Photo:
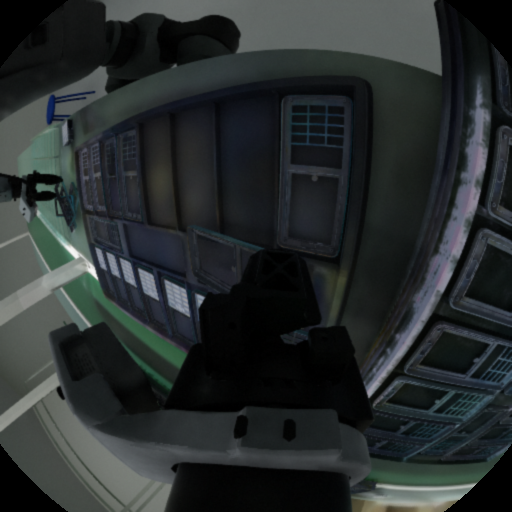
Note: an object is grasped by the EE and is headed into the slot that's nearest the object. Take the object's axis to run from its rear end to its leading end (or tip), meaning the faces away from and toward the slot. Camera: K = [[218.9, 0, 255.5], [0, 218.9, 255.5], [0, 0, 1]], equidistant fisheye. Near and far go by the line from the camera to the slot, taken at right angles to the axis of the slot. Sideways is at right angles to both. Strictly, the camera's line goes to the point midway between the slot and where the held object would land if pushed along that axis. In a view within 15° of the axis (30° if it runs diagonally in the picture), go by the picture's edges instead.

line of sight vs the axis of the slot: 41°
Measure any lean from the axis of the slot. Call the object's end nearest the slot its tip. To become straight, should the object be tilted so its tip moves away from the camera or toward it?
It should be tilted so its tip moves away from the camera.
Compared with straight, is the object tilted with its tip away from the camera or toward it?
It's tilted with its tip toward the camera.
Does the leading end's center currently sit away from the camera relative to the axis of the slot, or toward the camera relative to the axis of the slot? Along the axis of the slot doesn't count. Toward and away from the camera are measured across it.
toward
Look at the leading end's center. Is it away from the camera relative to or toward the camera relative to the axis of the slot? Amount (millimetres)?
toward, 29.9 mm
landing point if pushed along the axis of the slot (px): [256, 253]
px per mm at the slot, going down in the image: 1.0
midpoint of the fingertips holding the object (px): [274, 291]
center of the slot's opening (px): [244, 275]
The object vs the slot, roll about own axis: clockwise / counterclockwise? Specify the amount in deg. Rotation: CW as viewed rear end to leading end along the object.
counterclockwise, 2°
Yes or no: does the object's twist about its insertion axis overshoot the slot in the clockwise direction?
No
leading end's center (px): [236, 269]
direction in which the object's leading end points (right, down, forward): [0.70, -0.30, 0.65]
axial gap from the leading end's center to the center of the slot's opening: 37.1 mm
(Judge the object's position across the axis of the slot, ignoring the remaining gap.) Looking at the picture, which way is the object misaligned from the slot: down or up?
Up
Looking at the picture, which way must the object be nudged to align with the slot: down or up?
Down
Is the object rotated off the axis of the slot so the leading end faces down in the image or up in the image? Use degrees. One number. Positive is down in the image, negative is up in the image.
13
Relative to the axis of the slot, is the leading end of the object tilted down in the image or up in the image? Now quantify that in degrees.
down, 13°
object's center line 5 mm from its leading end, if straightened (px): [233, 272]
